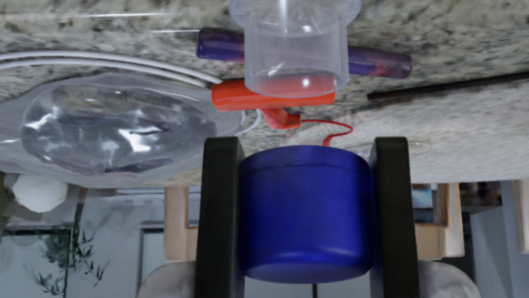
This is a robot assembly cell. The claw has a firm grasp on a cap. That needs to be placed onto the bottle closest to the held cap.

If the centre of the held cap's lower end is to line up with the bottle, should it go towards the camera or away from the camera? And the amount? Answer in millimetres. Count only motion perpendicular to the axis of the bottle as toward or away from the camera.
Towards, 0.5 mm

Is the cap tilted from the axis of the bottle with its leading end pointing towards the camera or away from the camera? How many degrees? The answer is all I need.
Away, 10.7°

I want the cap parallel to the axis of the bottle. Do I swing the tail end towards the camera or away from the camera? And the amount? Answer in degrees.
Away, 10.7°

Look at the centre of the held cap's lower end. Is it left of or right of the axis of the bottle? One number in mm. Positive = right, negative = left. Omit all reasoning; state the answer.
0.9

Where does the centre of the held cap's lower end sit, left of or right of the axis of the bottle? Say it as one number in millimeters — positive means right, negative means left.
0.9
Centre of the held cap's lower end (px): (302, 170)
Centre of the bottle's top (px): (296, 83)
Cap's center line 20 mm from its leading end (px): (304, 258)
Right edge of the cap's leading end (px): (368, 169)
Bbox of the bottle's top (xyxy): [244, 64, 349, 98]
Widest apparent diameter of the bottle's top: 105 px
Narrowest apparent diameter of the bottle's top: 34 px
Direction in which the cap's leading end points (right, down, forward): [-0.01, -0.89, 0.45]

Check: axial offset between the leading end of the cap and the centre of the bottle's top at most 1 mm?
No
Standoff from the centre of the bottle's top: 21.1 mm
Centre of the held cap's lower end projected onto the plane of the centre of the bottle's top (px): (300, 83)
